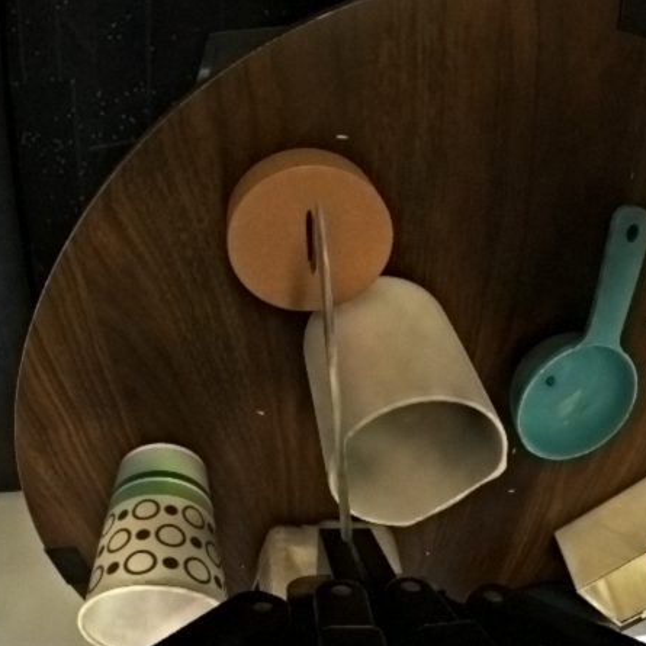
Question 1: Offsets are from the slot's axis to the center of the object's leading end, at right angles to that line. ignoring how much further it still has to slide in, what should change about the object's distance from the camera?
make it farther
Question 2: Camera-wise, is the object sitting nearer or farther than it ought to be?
nearer
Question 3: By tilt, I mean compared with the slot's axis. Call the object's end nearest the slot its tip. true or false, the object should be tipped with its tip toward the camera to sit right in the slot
false
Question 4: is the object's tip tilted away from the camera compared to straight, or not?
no
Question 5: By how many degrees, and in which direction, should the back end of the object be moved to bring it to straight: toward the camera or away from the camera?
23°, toward the camera
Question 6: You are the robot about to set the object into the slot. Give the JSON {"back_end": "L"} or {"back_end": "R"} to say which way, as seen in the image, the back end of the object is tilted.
{"back_end": "L"}
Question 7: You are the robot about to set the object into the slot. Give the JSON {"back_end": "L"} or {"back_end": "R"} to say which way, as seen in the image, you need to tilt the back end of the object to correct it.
{"back_end": "R"}
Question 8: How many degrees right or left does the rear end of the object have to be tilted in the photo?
9° right.
